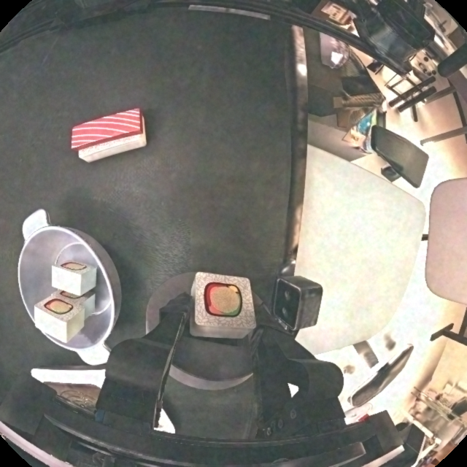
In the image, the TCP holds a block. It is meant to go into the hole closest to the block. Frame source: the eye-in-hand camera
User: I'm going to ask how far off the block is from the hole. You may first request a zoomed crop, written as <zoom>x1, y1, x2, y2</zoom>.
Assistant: <zoom>170, 250, 300, 380</zoom>
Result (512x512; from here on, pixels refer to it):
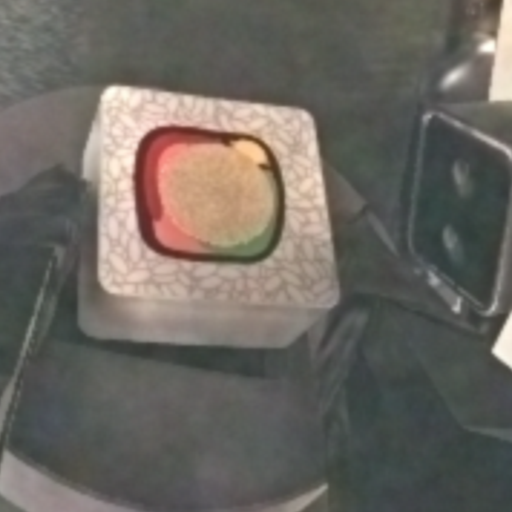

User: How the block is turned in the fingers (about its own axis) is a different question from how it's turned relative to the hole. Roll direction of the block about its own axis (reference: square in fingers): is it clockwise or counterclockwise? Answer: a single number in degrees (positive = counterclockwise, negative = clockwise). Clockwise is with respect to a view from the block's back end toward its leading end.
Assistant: +9

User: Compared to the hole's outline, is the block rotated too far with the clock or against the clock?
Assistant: against

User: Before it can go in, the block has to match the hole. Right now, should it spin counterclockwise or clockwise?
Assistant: clockwise

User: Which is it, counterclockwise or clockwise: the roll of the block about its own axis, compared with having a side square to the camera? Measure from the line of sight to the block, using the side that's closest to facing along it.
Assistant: Counterclockwise

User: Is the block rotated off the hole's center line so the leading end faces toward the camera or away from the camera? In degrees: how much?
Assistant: 11° away

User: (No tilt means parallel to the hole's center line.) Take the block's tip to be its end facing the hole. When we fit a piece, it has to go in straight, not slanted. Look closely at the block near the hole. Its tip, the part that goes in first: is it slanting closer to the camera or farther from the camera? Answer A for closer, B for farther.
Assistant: B
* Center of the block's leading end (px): [184, 247]
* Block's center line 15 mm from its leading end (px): [206, 210]
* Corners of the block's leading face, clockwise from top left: [83, 146], [275, 168], [294, 348], [75, 337]
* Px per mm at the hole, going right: 5.5
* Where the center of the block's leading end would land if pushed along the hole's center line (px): [176, 264]
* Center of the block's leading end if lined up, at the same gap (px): [182, 247]
